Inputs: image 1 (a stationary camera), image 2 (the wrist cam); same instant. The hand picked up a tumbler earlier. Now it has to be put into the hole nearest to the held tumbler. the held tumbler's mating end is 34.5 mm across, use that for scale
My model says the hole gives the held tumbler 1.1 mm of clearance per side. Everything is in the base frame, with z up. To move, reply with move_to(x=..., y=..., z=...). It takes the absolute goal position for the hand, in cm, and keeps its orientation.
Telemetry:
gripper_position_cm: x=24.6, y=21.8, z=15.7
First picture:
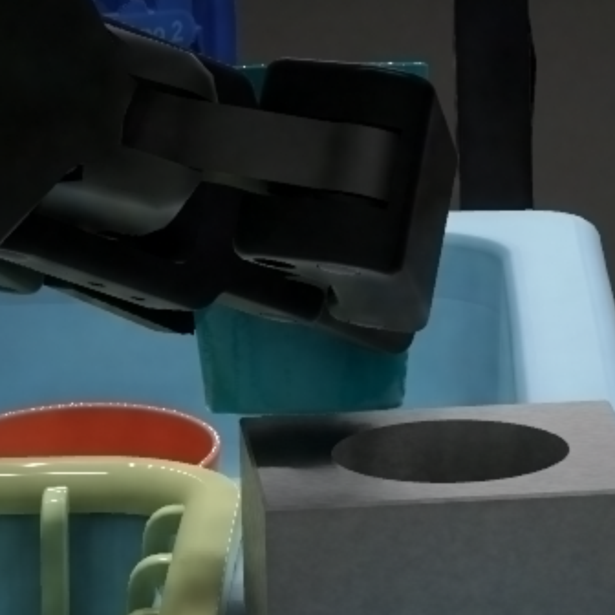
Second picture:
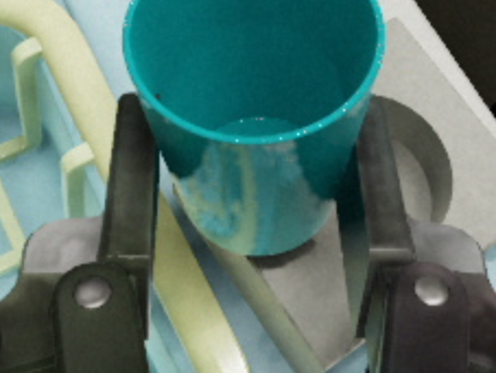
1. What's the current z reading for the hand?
15.7 cm
